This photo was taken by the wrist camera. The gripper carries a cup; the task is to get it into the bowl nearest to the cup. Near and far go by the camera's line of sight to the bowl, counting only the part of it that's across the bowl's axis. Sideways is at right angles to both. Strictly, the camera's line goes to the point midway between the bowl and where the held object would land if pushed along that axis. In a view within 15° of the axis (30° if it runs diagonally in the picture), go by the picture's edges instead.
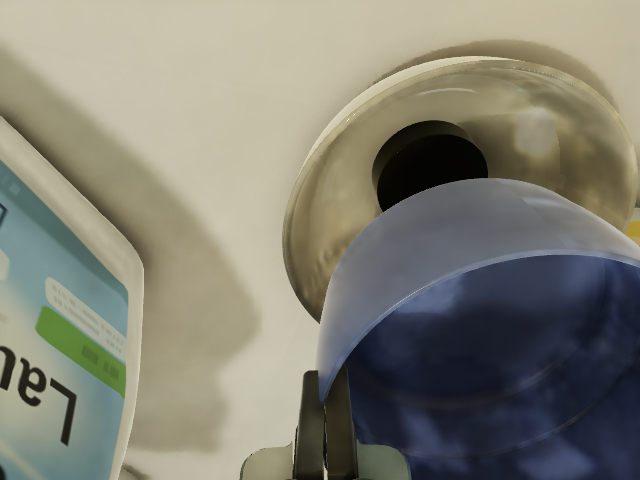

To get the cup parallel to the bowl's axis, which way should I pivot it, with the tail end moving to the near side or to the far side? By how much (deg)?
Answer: 6 degrees to the far side

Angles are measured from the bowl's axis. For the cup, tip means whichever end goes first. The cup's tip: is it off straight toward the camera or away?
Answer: Away, by 6°.

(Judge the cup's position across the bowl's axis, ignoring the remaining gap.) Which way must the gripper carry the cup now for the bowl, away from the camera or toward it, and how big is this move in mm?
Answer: Away from the camera, 6 mm.

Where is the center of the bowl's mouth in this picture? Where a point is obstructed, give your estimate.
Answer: (461, 235)

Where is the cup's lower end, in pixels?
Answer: (463, 302)

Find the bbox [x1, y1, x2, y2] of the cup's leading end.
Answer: [326, 176, 601, 401]

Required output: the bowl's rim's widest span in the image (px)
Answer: 356

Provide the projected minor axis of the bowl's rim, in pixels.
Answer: 268

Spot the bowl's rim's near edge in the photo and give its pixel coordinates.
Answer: (395, 92)

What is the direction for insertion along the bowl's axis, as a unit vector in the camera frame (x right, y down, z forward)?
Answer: [-0.11, -0.59, 0.80]

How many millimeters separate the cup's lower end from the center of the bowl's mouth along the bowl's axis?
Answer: 39 mm

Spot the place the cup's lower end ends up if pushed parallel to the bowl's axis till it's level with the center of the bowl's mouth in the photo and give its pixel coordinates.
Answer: (433, 235)
